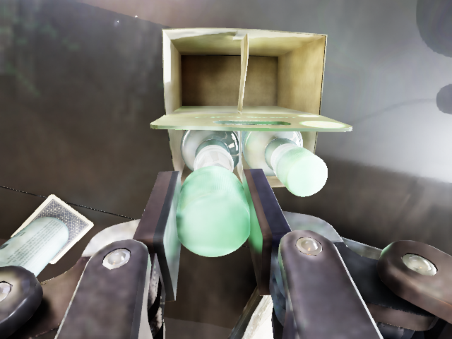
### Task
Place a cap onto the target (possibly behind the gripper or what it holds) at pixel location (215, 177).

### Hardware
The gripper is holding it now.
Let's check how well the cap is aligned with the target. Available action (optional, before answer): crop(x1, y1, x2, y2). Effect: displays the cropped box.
crop(150, 120, 290, 260)
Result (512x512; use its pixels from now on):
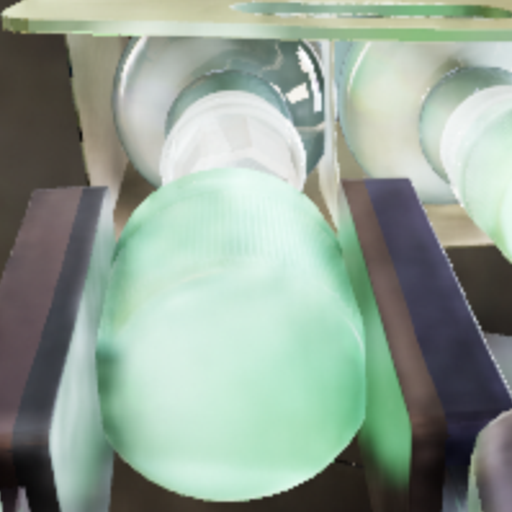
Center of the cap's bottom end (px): (226, 272)
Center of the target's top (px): (239, 212)
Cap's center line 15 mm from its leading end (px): (231, 345)
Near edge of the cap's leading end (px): (215, 166)
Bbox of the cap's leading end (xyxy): [113, 167, 337, 367]
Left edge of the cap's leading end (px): (114, 284)
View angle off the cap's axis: 27°
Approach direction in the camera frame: [-0.09, -0.32, 0.94]
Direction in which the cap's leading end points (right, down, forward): [-0.08, -0.36, 0.93]
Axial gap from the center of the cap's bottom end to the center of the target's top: 0.0352 m
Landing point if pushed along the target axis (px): (219, 171)
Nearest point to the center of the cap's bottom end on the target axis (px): (253, 323)
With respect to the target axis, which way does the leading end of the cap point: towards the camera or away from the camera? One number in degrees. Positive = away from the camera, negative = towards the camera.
-2
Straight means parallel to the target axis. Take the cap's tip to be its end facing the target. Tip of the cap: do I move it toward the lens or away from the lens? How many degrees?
Away from the lens, 2°
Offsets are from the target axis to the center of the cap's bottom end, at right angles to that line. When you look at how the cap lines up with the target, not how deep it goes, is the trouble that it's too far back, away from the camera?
No
